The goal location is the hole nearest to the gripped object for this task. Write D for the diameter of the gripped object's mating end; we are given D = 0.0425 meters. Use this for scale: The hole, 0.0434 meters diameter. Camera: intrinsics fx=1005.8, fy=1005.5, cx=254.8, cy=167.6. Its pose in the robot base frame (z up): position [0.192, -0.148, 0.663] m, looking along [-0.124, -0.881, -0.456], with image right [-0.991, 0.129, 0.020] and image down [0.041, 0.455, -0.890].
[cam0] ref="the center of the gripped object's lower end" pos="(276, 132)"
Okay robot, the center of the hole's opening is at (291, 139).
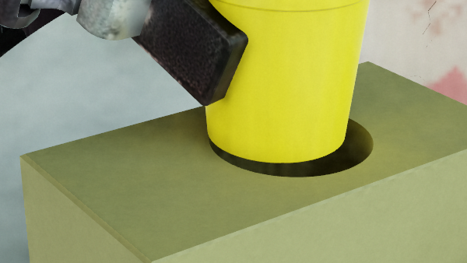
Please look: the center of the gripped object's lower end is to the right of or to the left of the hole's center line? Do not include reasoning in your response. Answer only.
Left
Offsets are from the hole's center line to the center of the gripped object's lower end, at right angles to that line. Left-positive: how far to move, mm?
-4.0 mm
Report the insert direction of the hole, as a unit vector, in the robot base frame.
[0.00, 0.00, -1.00]
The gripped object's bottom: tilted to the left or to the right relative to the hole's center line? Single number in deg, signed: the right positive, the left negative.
-1
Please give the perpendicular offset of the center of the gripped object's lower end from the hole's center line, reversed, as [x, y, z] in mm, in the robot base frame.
[-3.5, 3.4, 0.0]
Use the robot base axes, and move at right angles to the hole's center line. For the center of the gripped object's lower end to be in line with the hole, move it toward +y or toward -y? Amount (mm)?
+y, 3.4 mm
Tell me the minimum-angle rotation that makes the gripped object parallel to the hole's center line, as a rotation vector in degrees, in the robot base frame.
[0, 1, 0]
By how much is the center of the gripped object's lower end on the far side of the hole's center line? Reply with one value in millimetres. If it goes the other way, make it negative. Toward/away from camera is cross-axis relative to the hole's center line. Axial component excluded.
2.8
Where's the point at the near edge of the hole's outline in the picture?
(290, 177)
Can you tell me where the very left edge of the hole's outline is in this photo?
(209, 136)
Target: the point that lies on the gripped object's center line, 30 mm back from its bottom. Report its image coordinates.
(281, 25)
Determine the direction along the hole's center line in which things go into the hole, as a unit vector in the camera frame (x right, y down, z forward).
[-0.02, 0.89, 0.46]
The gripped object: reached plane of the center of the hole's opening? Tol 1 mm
Yes
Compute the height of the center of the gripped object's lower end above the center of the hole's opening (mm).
0.5 mm
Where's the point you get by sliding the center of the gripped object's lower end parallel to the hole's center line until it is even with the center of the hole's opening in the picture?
(276, 134)
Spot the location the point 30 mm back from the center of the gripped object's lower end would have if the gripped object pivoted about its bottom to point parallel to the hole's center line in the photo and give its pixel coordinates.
(279, 25)
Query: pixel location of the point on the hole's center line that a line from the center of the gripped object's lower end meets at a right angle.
(291, 137)
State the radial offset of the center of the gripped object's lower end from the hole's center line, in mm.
4.9 mm
